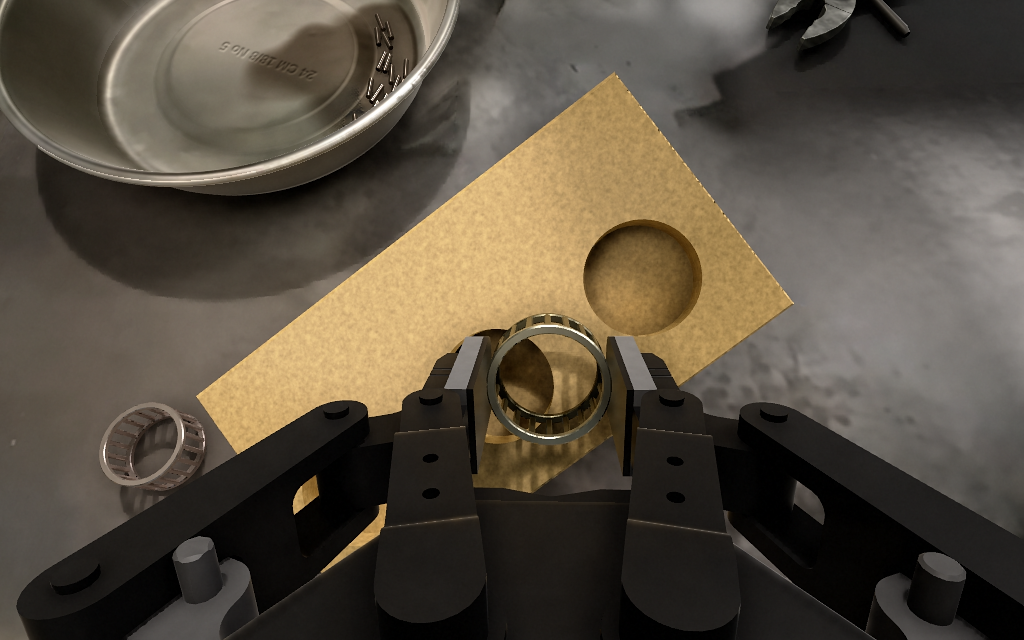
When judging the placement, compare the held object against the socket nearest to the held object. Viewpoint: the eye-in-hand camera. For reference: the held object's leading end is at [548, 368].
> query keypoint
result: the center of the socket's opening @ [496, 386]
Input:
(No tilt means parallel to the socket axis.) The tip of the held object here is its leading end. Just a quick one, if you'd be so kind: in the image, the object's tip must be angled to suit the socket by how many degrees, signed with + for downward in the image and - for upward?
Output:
+11°
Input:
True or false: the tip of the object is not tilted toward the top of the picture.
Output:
False
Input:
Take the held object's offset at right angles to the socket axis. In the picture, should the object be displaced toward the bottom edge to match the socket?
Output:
Yes
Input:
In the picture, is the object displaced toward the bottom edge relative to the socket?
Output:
No
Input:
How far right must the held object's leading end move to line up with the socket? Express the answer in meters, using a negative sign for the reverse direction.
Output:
-0.0159
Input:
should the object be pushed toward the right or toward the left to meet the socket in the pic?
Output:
toward the left
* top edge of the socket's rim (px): [496, 328]
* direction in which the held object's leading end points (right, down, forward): [0.06, -0.19, 0.98]
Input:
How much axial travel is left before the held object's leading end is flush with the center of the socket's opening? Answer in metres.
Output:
Unclear from nearly end-on: about 0.0000 to 0.0150 m. A side view would settle it.
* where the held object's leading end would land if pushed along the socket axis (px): [548, 366]
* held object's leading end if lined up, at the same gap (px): [495, 387]
